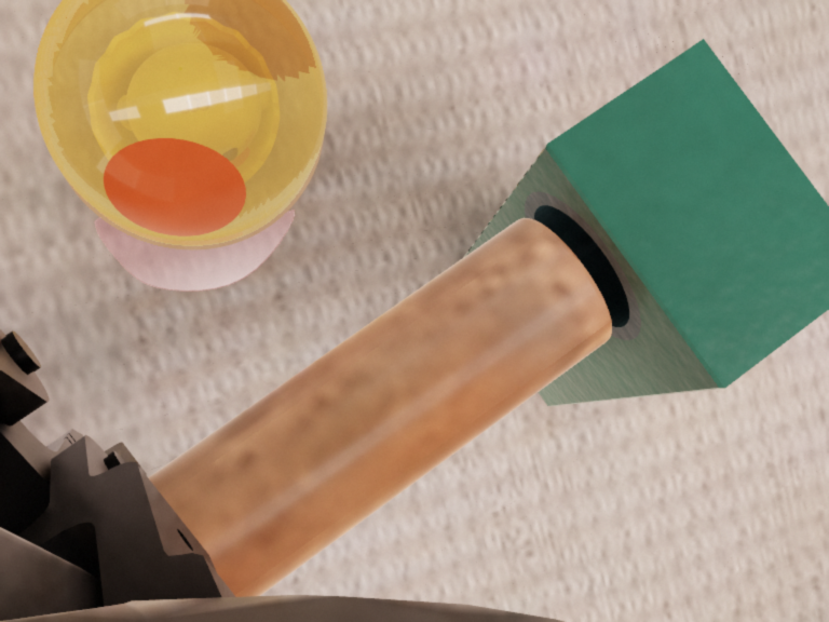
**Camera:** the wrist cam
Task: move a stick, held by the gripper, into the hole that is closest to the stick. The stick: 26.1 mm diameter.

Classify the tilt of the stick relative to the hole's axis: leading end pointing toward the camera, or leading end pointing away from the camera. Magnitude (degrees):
toward, 1 degree
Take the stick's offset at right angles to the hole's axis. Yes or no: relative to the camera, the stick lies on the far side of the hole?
No
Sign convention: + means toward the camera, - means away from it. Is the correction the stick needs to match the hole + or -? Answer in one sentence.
The correction is -.
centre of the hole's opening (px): (579,267)
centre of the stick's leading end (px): (564,278)
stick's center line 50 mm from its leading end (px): (329,446)
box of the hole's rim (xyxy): [534, 205, 629, 327]
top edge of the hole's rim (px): (537,208)
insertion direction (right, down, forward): [0.81, -0.56, 0.15]
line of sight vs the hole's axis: 70 degrees
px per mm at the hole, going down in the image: 5.3
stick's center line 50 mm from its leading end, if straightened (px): (327,445)
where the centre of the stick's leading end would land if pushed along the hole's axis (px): (597,255)
